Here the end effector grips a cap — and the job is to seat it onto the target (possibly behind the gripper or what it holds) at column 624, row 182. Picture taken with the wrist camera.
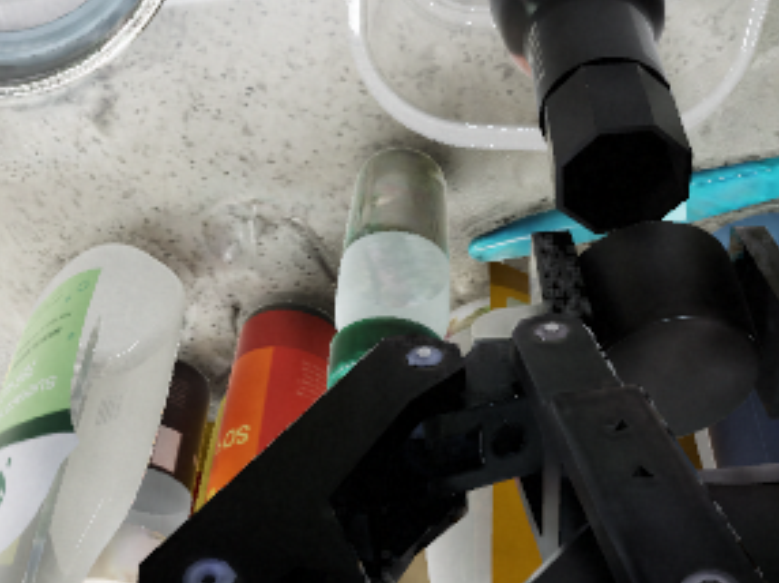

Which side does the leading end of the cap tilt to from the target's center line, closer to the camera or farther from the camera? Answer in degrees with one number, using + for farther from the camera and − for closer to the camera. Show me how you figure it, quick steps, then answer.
If it were straight, the cap would be seen about 48° from end-on
It's seen about 42° from end-on
Its rear end leans 48 - 42 = 6° closer to the camera, so its leading end points farther from the camera
So: 6
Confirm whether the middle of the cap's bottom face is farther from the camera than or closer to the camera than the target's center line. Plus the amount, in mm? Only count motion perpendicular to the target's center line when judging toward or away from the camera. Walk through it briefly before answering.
Leading end at (647, 288), target at (624, 182)
Gap along the axis ≈ 14.7 mm
Pushed straight on, it lands at (636, 237)
Its miss has a component of 56.3 px farther from the camera
Scale that way ≈ 3.62 px/mm
Offset = 56.3 / 3.62 = 15.6 mm
So: Farther, 15.6 mm
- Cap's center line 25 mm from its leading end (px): (670, 381)
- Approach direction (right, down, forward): [-0.04, -0.63, 0.77]
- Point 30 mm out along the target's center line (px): (650, 294)
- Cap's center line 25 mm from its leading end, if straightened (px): (670, 390)
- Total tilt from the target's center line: 6°
